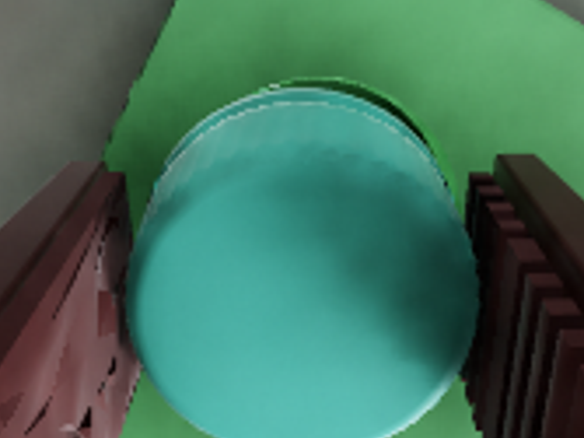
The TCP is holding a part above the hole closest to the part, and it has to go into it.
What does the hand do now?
Swing the part's rear end 14 degrees up in the image, pivoting on its leading end. Move the part 2 mm right. Then guide it straight in.
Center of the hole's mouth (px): (318, 226)
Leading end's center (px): (299, 244)
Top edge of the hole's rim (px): (320, 77)
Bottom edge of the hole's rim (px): (316, 361)
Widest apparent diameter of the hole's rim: 286 px
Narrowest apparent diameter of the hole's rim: 282 px
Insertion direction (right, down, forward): [0.02, -0.28, 0.96]
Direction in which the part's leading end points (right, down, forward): [0.01, -0.50, 0.87]
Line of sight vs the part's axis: 24 degrees
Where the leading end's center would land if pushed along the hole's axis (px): (299, 228)
